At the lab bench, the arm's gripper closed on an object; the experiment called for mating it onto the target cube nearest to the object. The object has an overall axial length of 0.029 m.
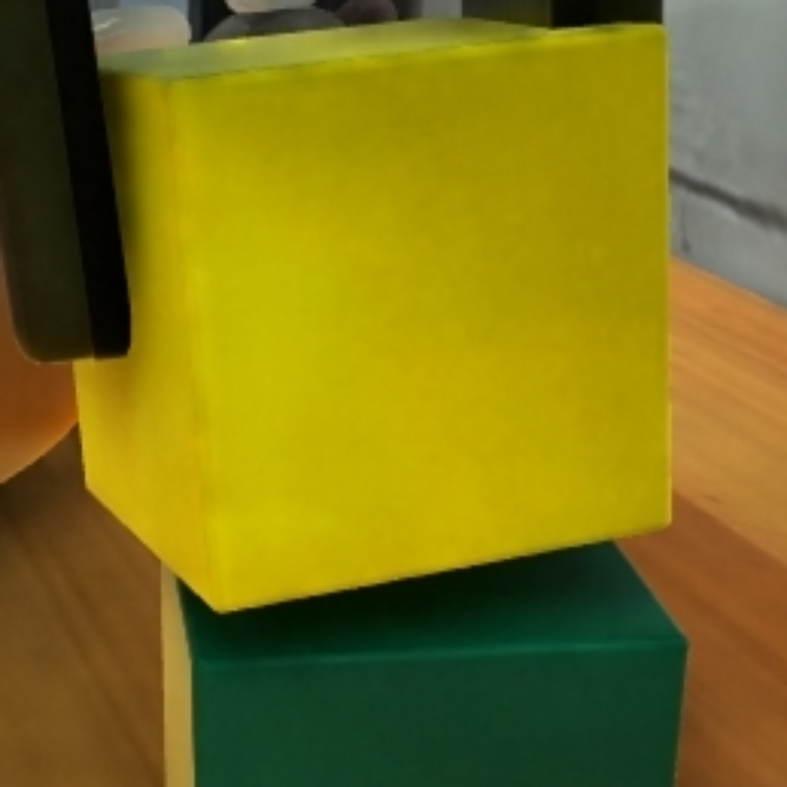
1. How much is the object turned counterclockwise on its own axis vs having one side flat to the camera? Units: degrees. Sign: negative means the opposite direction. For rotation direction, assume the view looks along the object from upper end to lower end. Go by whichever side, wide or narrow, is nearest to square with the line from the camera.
21

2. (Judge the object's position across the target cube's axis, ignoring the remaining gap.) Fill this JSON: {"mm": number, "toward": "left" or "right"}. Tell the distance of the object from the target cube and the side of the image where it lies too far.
{"mm": 2.7, "toward": "left"}

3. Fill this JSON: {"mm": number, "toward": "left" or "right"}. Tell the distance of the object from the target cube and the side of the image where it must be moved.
{"mm": 2.7, "toward": "right"}

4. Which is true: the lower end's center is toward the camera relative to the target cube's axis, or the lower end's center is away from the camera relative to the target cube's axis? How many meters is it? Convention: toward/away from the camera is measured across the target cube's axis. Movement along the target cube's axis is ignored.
away, 0.0001 m

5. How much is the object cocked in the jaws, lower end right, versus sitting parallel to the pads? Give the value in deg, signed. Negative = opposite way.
1

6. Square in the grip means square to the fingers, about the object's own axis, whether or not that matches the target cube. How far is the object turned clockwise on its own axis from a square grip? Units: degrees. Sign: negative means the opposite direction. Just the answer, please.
-11

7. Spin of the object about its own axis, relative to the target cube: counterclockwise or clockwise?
counterclockwise

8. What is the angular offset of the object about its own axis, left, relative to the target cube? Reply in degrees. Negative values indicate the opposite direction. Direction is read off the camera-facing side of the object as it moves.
-13

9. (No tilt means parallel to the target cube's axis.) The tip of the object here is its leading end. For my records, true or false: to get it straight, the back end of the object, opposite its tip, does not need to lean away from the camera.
True

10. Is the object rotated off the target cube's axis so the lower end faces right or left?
right

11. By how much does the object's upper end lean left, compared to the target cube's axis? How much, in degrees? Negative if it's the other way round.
4
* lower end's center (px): [357, 510]
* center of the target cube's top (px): [398, 551]
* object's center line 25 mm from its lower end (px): [333, 115]
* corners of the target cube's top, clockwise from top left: [156, 480], [563, 462], [696, 638], [189, 663]
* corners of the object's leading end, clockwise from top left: [84, 492], [464, 427], [675, 531], [214, 618]
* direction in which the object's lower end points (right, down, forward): [0.09, 0.95, 0.31]
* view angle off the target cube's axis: 67°
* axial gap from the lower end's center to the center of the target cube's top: 0.0028 m
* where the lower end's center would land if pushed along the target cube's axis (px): [356, 549]
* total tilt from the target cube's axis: 6°
